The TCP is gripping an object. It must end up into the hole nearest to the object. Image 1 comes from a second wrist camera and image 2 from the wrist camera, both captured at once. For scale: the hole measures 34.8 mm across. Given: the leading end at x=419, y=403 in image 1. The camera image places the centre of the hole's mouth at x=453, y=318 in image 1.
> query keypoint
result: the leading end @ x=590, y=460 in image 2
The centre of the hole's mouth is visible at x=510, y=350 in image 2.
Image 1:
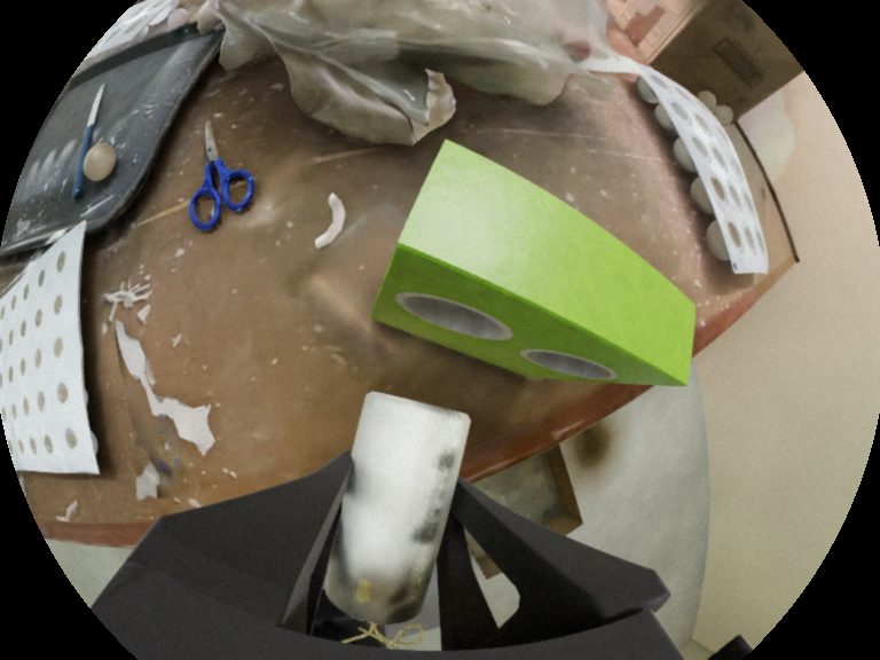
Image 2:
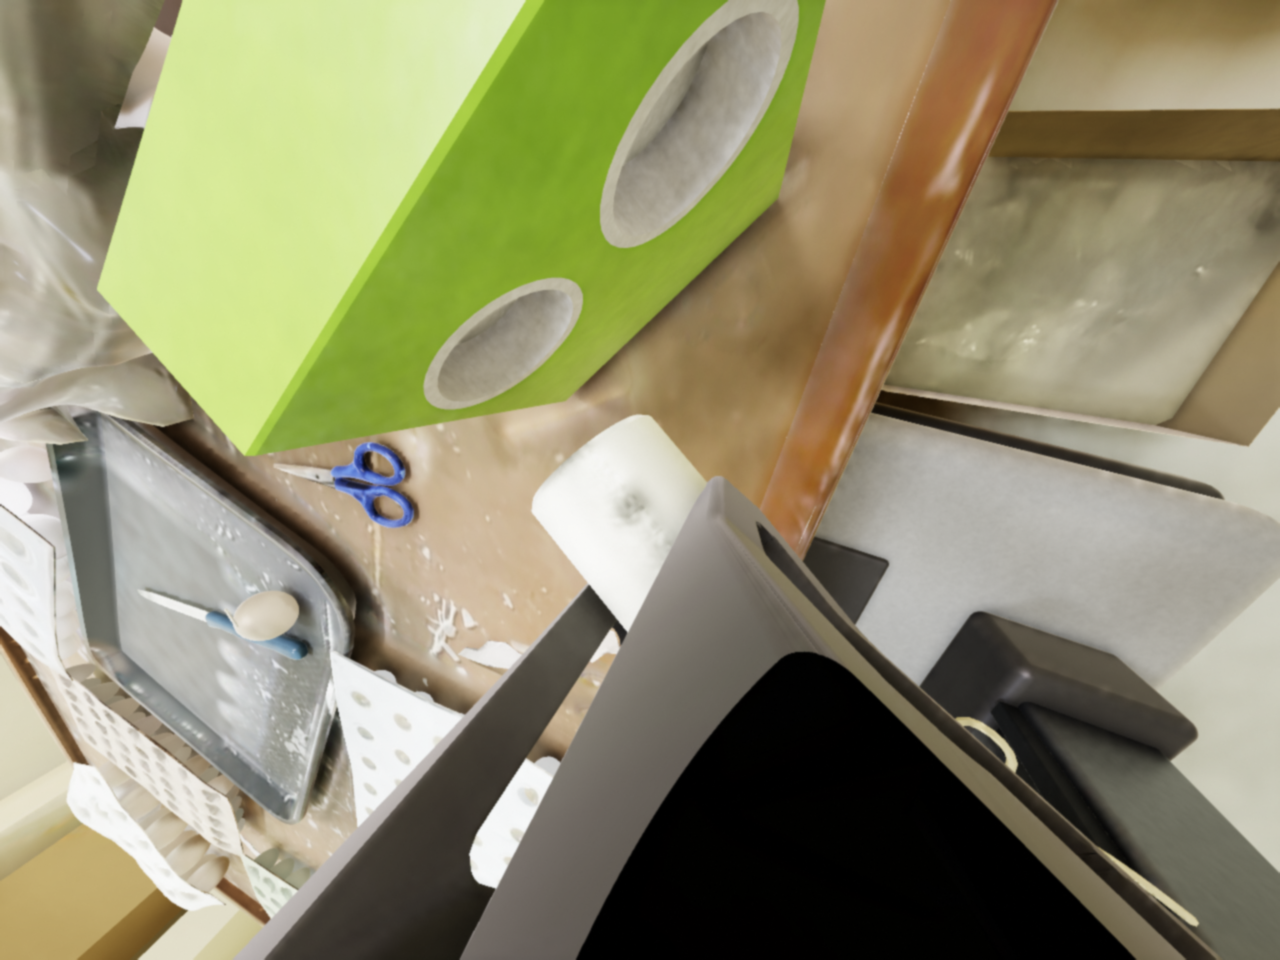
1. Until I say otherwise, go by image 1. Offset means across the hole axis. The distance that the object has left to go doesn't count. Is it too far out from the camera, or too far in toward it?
Too far in toward the camera, 0.8 mm.
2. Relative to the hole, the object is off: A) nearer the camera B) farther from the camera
A
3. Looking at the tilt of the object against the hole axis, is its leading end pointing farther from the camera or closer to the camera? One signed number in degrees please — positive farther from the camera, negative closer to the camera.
6
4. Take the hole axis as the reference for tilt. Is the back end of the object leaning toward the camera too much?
Yes
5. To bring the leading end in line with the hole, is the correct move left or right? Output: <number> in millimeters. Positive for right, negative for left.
1.6
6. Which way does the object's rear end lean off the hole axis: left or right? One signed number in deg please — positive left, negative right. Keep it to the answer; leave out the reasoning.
-5
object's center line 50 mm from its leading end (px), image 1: x=385, y=546
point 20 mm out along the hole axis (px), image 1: x=433, y=376
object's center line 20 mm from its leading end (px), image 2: x=646, y=529
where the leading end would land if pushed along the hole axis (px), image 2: x=504, y=355
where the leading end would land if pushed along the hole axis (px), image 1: x=448, y=316
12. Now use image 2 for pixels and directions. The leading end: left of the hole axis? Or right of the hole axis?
left
